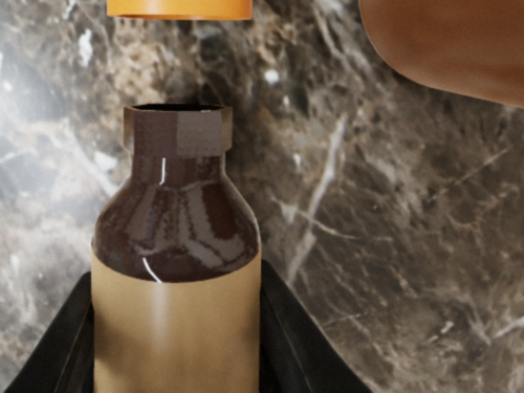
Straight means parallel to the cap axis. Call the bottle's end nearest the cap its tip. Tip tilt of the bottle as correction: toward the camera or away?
As correction, the tip should be tilted 8° toward the camera.

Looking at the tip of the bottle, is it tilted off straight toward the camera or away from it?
Away
